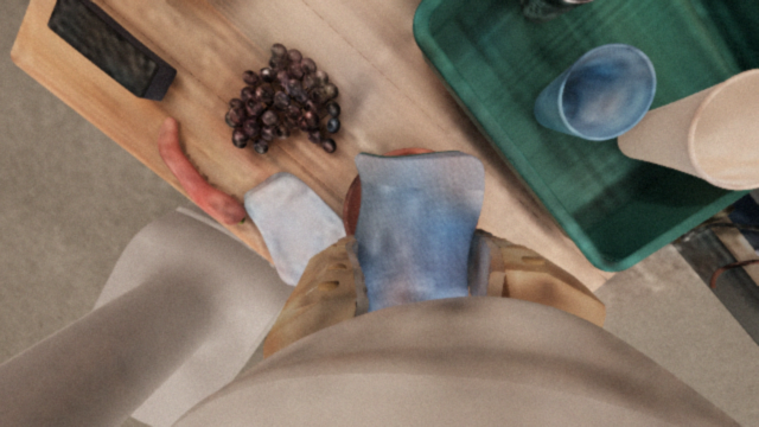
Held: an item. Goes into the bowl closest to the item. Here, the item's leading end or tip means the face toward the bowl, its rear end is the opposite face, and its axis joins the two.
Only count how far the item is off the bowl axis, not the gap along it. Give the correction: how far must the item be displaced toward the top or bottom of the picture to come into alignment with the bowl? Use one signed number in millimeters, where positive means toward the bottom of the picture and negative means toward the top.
+14.8 mm
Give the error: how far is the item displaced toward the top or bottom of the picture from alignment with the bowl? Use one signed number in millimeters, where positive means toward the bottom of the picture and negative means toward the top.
-14.8 mm
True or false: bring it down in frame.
True
